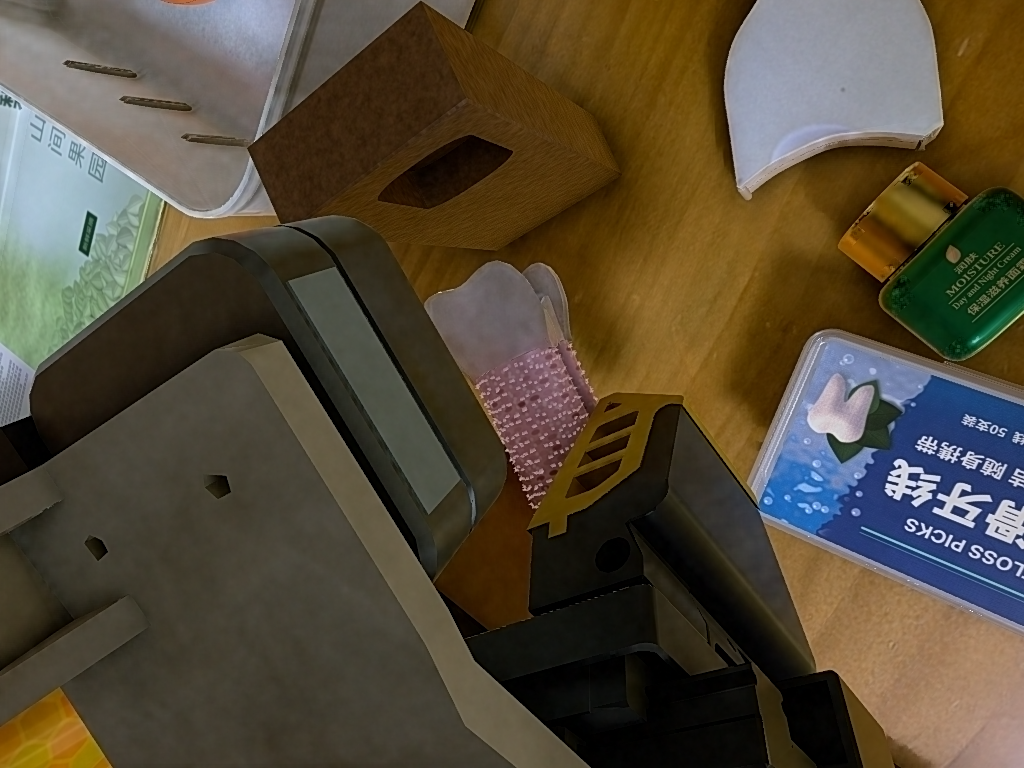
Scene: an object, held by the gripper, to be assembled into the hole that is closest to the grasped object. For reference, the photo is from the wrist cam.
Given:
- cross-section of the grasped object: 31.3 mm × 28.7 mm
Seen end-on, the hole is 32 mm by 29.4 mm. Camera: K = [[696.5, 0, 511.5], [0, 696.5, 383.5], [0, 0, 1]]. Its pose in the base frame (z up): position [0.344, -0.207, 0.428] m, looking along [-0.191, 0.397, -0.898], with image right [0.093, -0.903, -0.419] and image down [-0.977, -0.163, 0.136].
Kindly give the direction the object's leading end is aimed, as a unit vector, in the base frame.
[0.84, 0.55, 0.01]
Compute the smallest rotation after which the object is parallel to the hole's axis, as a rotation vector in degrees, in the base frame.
[0, 0, 0]
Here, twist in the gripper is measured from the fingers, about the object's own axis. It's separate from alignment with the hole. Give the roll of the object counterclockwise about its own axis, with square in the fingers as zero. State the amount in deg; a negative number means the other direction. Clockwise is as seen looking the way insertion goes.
-1.3
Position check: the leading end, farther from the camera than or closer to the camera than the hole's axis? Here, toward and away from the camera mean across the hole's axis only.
farther
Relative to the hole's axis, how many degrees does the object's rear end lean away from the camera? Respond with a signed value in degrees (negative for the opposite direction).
0.5
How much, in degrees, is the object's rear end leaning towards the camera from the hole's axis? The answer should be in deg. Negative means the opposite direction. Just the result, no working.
-0.5
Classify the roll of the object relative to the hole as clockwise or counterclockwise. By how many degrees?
clockwise, 1.2°
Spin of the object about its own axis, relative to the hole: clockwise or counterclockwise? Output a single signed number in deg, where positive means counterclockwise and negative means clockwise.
-1.2
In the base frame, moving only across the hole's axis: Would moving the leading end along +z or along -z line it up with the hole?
+z
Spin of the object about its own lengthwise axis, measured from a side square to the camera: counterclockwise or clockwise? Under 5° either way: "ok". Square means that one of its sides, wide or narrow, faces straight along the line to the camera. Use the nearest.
counterclockwise
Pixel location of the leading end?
(484, 279)
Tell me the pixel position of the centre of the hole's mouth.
(447, 175)
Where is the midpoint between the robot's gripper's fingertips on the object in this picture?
(567, 428)
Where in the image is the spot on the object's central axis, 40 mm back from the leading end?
(551, 423)
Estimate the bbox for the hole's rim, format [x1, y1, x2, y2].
[378, 136, 511, 208]
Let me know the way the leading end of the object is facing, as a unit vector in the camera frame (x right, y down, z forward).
[-0.42, -0.91, 0.05]
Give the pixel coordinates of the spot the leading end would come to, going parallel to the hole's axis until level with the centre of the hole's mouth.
(439, 182)
